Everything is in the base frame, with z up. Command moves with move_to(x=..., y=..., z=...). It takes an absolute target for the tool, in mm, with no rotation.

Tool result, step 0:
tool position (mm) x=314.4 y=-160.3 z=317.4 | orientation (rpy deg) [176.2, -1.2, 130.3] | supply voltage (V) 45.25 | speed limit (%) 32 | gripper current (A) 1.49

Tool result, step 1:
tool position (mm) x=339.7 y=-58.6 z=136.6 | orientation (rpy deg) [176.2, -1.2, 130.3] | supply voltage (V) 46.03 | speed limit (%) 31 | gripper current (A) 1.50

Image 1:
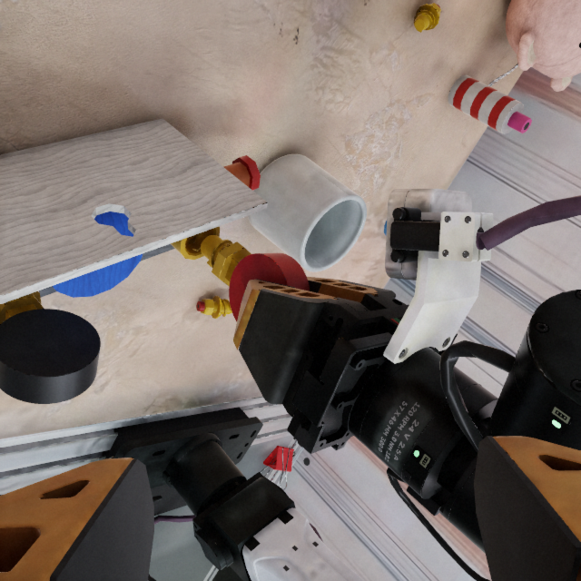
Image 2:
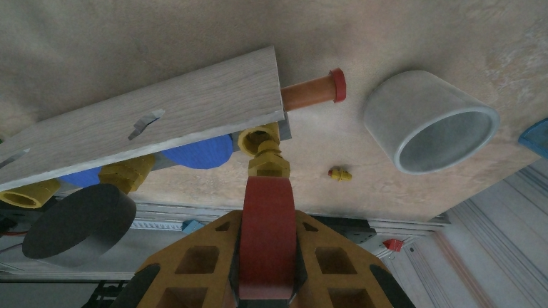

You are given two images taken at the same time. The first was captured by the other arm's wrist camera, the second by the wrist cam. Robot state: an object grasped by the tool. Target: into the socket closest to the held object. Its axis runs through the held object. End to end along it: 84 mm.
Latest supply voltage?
46.03 V
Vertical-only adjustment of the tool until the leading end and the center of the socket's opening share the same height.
move_to(x=339.7, y=-58.6, z=135.8)
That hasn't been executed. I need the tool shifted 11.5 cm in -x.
move_to(x=224.7, y=-58.6, z=136.6)
